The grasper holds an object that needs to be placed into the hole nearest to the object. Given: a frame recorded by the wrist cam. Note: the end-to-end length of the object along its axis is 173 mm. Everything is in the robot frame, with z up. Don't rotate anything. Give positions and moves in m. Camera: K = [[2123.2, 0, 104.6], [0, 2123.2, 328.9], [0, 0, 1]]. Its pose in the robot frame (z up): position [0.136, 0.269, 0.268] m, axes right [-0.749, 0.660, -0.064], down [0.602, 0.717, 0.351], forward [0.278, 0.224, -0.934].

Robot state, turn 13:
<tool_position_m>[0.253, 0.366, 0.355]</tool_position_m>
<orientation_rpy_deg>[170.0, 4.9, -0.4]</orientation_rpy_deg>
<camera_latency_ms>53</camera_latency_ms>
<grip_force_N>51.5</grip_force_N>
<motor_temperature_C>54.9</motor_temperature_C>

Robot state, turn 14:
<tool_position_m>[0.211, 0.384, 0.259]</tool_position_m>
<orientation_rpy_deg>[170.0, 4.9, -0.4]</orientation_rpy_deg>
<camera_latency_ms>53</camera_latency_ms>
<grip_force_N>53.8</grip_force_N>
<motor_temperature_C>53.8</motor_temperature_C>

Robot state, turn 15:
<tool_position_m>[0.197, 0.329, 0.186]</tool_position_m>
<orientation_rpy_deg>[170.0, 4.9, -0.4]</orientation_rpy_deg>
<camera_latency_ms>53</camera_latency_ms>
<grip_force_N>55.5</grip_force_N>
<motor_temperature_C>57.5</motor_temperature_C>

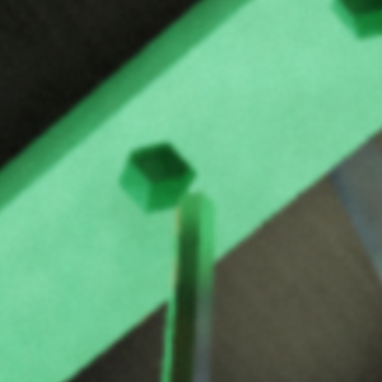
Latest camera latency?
53 ms
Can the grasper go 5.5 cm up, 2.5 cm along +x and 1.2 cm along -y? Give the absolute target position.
[0.222, 0.317, 0.241]
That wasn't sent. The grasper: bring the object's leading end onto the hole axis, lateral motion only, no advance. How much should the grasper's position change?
[0.004, -0.002, 0.000]
